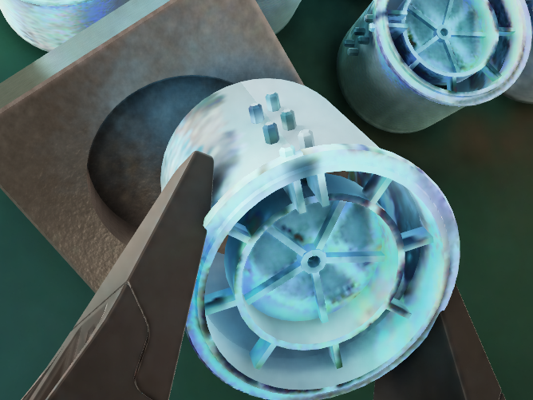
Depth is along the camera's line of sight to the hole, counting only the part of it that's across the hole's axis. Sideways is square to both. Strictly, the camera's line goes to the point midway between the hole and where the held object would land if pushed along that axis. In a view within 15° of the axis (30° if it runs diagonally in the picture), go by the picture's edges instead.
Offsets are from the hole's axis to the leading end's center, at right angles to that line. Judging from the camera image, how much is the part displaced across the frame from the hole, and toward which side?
16.0 mm toward the right
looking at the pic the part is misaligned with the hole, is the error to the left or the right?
to the right
